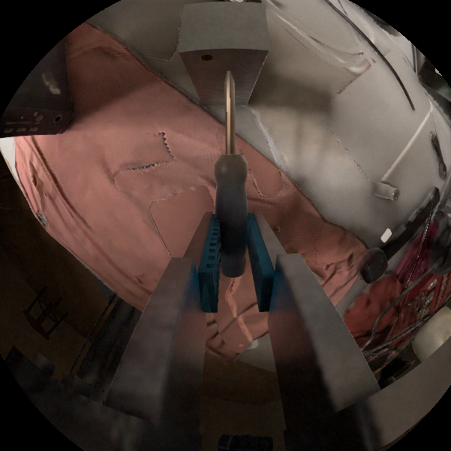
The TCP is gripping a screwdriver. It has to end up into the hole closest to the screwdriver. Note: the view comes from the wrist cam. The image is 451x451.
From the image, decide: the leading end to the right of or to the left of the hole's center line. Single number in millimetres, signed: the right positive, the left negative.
8.2
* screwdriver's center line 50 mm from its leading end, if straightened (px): (231, 189)
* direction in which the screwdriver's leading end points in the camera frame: [-0.02, -0.84, -0.54]
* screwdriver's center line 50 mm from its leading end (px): (231, 185)
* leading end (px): (229, 70)
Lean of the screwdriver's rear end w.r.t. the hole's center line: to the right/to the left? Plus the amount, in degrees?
right, 1 degree
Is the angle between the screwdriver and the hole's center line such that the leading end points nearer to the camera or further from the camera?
nearer
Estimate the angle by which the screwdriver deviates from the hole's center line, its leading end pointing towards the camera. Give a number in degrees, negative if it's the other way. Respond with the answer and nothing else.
9
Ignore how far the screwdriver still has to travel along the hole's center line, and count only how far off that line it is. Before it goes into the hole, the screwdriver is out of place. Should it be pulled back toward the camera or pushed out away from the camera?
Pulled back
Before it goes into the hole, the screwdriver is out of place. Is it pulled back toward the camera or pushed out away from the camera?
Pushed out
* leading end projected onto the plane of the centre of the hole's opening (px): (229, 66)
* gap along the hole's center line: 2.2 mm
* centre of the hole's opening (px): (206, 57)
